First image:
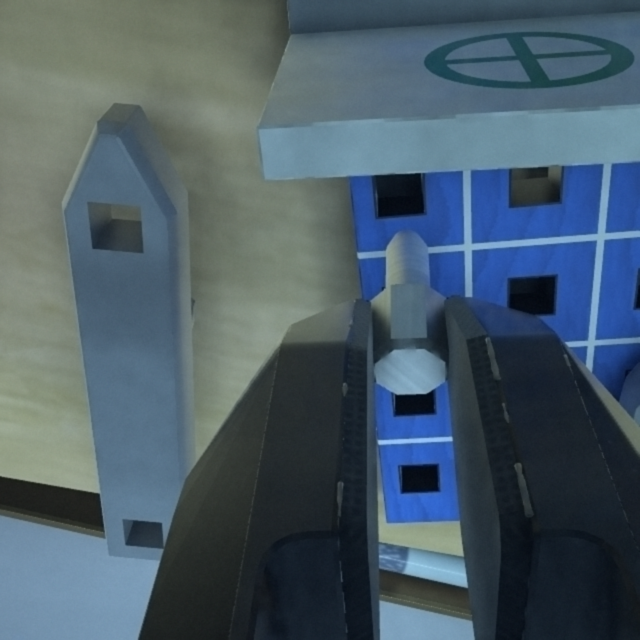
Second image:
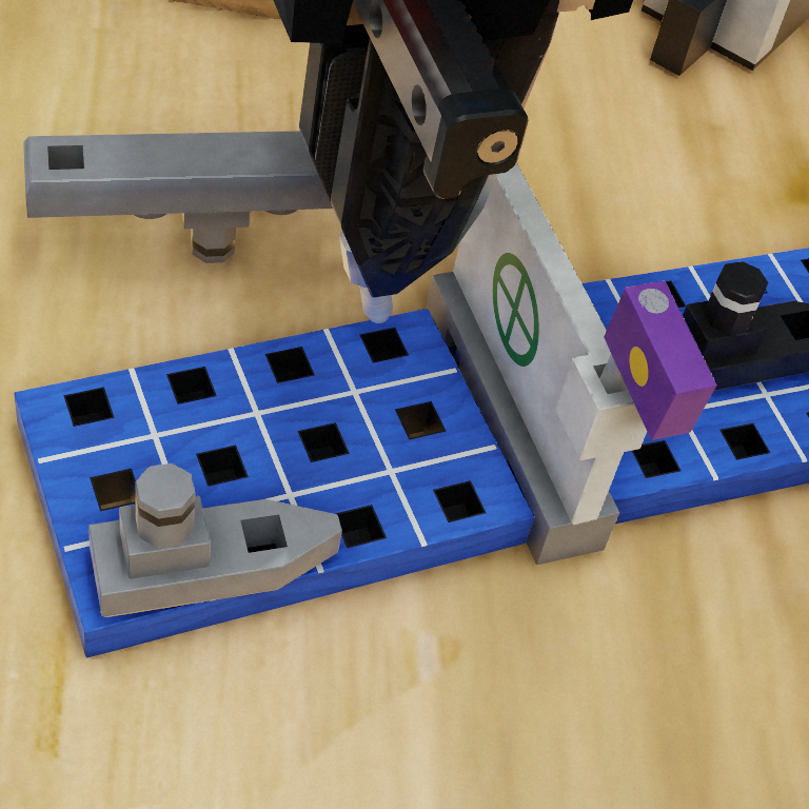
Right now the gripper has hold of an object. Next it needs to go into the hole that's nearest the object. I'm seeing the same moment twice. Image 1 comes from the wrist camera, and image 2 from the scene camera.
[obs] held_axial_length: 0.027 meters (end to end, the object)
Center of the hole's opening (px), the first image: (399, 193)
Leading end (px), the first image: (406, 239)
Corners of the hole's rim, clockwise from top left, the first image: (373, 173), (422, 169), (424, 213), (377, 217)
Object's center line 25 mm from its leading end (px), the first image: (409, 360)
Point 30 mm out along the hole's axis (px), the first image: (405, 288)
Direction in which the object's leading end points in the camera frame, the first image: [0.06, -0.72, 0.70]
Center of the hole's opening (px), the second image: (384, 345)
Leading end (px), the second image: (379, 316)
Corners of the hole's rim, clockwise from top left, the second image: (361, 335), (394, 328), (406, 354), (373, 361)
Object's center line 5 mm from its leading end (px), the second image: (377, 301)
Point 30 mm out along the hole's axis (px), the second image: (401, 249)
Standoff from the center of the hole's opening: 10.8 mm
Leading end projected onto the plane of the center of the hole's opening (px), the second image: (373, 349)
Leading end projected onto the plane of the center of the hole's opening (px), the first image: (404, 208)
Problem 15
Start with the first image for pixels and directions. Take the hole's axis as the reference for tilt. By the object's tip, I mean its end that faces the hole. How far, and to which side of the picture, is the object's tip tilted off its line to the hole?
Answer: 2° to the right
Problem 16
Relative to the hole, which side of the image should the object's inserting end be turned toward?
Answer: Left
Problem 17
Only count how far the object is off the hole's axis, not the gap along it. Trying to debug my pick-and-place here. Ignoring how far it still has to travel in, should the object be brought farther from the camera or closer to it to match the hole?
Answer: Closer
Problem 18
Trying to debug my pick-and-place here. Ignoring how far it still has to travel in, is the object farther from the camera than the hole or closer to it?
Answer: Farther
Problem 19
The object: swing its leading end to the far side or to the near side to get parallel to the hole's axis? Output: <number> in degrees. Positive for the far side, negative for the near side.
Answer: 12
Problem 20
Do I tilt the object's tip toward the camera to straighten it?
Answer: No.
